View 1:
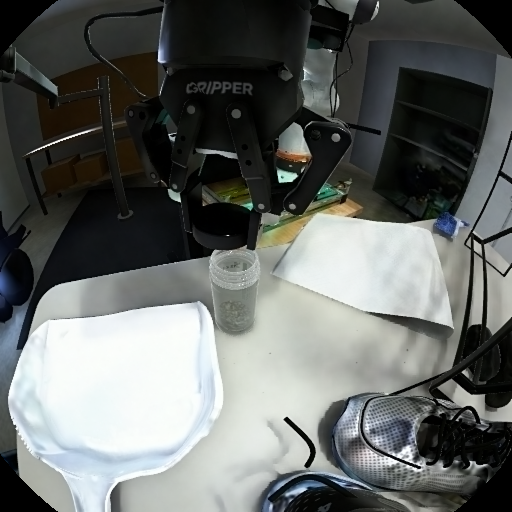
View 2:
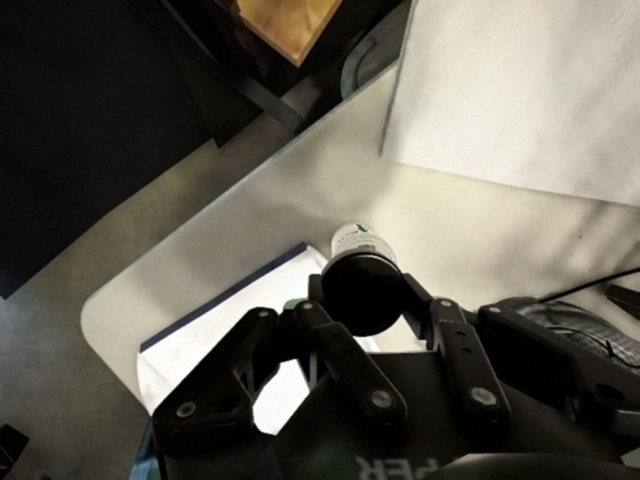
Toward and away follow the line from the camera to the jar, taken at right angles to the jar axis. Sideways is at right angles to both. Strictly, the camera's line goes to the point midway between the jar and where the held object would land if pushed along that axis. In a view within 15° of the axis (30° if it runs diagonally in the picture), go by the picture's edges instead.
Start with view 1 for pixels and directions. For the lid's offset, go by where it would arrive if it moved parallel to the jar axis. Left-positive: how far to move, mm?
-8.9 mm
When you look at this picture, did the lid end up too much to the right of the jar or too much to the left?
left
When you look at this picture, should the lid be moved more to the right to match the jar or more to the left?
right
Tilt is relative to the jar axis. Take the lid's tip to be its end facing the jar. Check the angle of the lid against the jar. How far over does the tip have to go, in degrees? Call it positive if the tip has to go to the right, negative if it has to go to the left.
+2°
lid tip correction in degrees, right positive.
2
